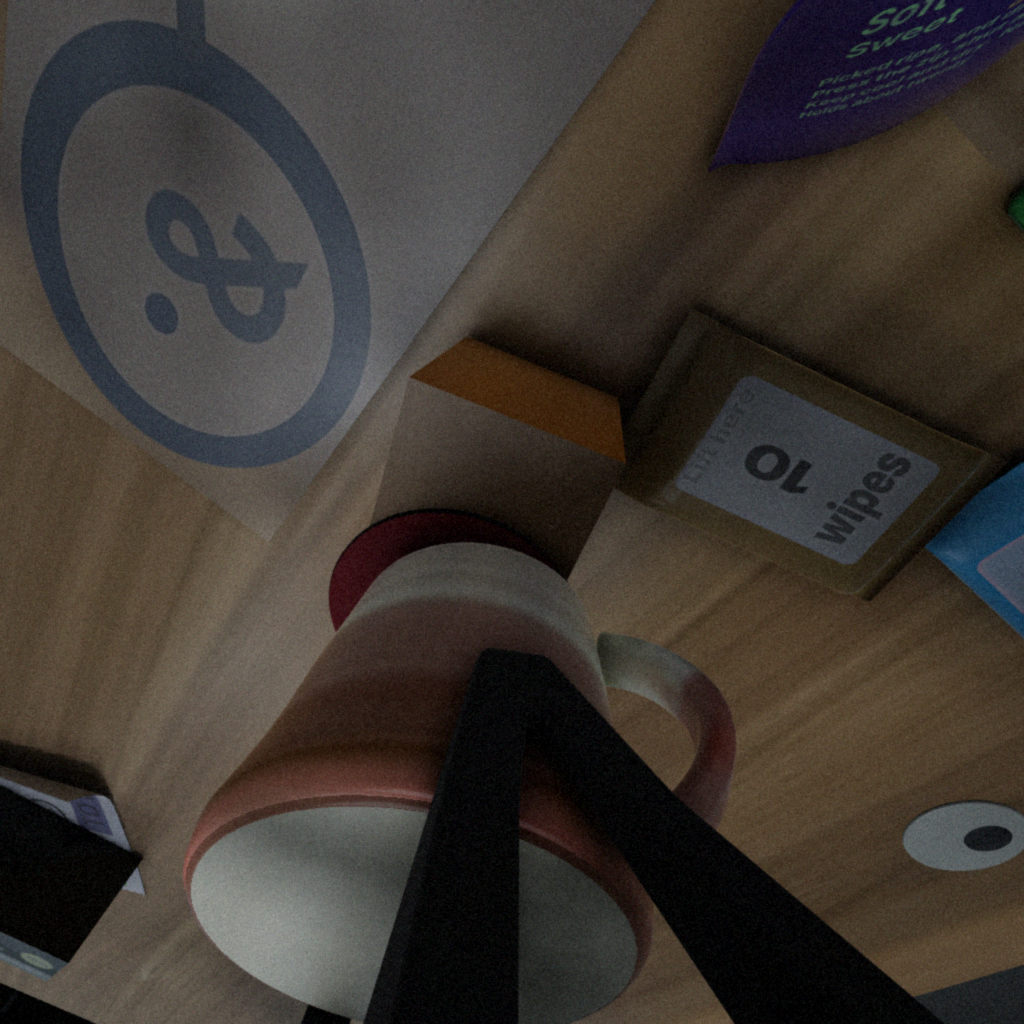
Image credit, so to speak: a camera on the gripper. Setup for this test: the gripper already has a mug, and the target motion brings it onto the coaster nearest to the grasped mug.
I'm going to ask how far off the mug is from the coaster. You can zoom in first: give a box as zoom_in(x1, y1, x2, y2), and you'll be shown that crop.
zoom_in(260, 440, 770, 950)
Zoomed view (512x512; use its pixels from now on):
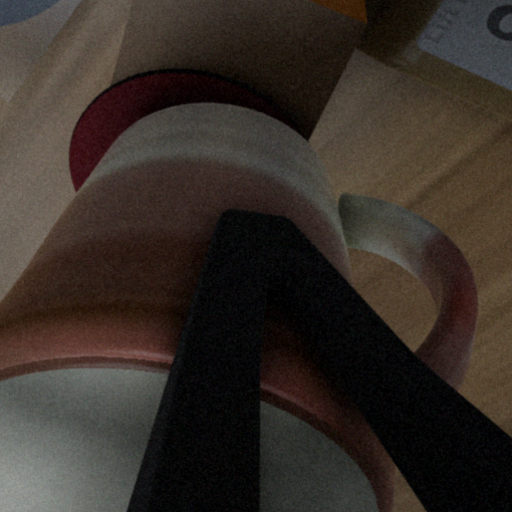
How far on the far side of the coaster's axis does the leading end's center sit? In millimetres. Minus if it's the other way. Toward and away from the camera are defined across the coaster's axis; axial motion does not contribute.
-10.1
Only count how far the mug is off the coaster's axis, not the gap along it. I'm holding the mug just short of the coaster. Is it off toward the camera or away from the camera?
It's off toward the camera.
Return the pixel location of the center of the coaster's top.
(191, 186)
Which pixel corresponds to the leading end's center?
(216, 199)
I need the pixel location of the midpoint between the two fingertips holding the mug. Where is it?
(178, 348)
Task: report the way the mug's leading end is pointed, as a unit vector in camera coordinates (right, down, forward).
[0.08, -0.47, 0.88]
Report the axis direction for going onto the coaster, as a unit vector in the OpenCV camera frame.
[0.13, -0.45, 0.88]
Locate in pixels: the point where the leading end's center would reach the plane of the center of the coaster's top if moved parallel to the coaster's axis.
(224, 173)
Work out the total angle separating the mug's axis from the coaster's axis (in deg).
3
